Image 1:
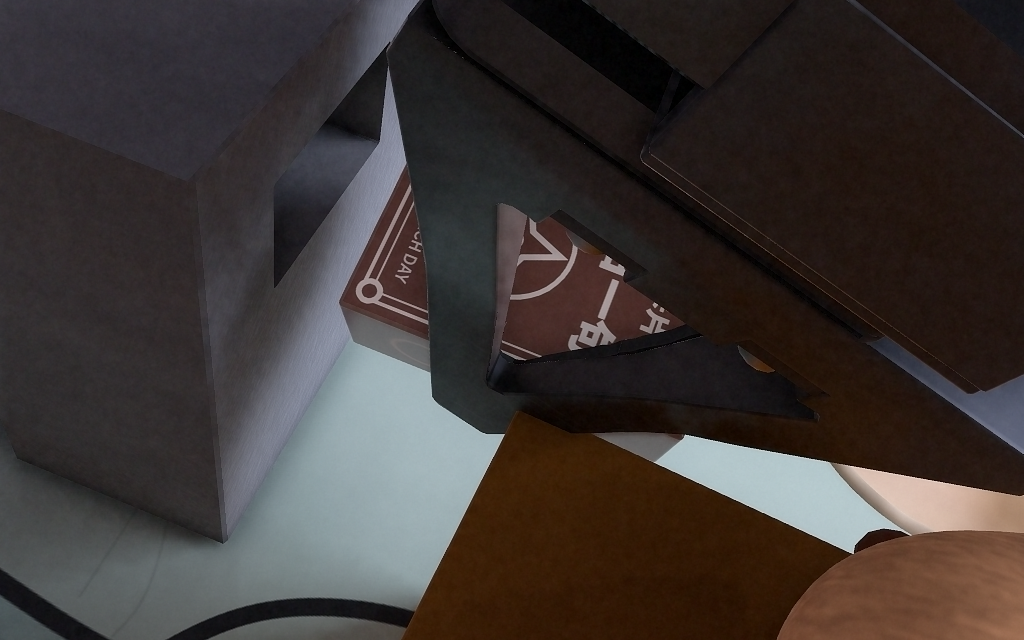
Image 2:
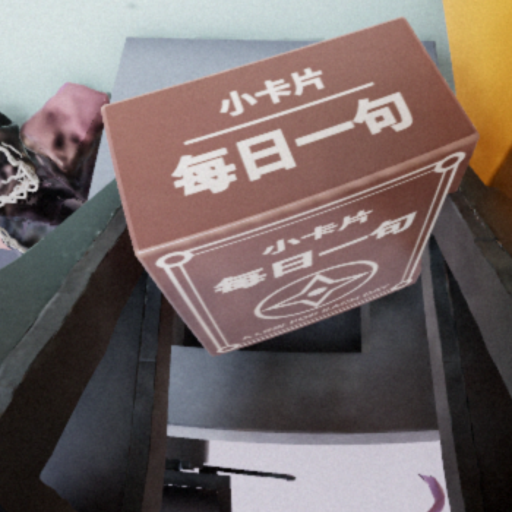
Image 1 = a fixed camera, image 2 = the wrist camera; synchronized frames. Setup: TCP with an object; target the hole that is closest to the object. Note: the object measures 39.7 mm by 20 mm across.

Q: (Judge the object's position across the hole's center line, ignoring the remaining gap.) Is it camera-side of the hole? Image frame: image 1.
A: Yes.
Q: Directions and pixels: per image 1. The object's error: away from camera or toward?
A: Toward the camera.
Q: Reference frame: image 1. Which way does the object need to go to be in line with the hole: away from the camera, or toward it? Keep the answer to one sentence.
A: It needs to go away from the camera.
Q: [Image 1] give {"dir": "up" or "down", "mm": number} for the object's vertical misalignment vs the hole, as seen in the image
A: {"dir": "down", "mm": 5}
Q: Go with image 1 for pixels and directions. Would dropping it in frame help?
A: No
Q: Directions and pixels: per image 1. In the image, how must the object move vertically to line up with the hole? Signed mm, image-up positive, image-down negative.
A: +5 mm
